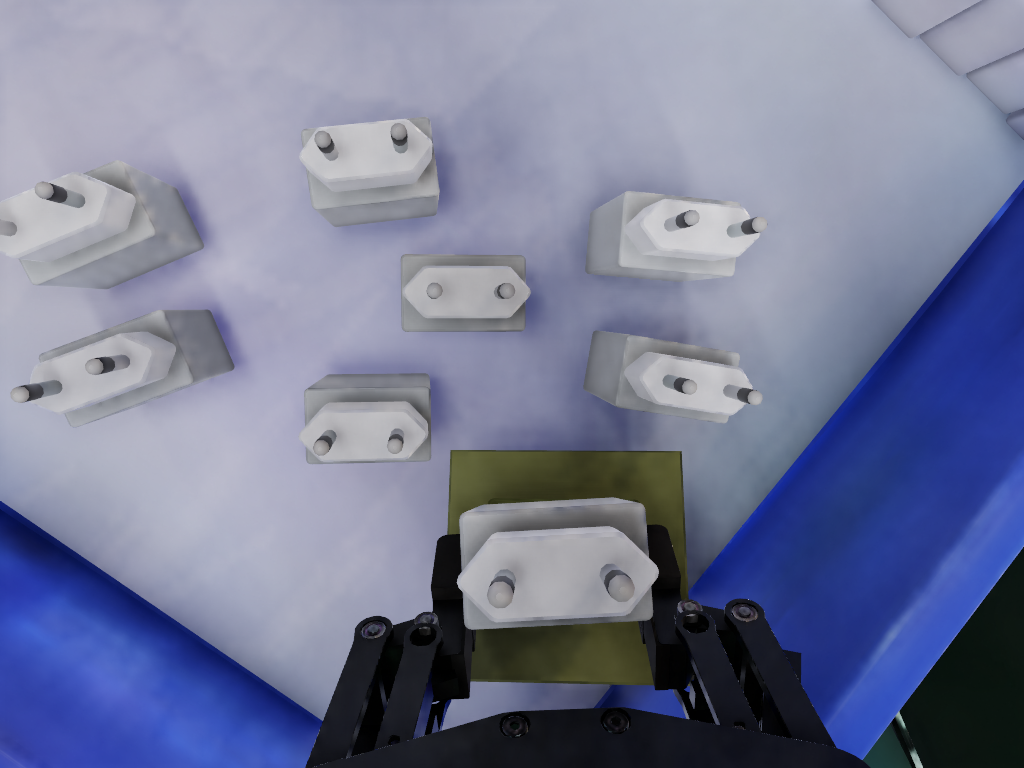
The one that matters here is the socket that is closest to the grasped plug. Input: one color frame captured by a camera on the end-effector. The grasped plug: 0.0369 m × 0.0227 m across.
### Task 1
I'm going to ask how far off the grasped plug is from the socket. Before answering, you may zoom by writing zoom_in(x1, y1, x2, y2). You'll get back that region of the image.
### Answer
zoom_in(400, 370, 690, 660)
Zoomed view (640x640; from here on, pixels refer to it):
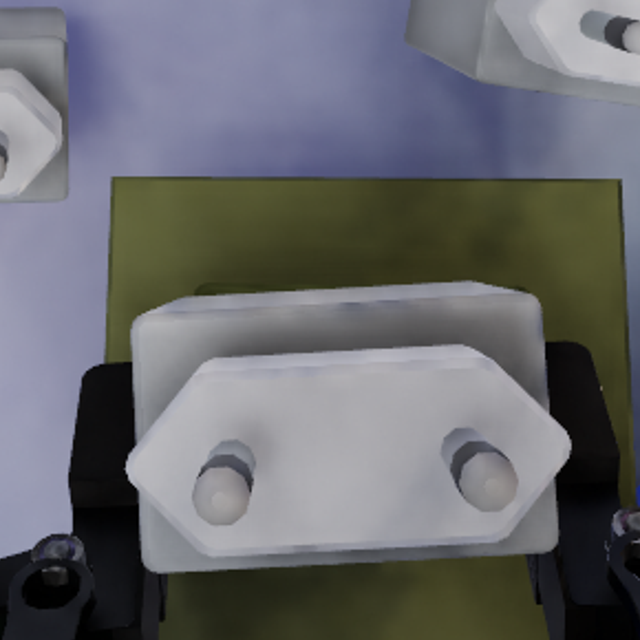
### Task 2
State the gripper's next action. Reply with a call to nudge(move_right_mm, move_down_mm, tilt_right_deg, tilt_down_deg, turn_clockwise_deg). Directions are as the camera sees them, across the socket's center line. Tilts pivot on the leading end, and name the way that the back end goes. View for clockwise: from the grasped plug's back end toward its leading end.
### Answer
nudge(3.5, 0.9, -1, -9, 4)
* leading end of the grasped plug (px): (332, 386)
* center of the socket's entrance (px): (362, 398)
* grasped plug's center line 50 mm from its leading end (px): (342, 434)
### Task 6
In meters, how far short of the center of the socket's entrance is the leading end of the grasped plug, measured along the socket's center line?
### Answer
Hard to tell from nearly end-on: roughly 0.0000 to 0.0200 m. A look from the side would help.
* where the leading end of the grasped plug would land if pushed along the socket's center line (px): (332, 390)
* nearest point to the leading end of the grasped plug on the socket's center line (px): (362, 394)
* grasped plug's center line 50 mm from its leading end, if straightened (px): (330, 347)
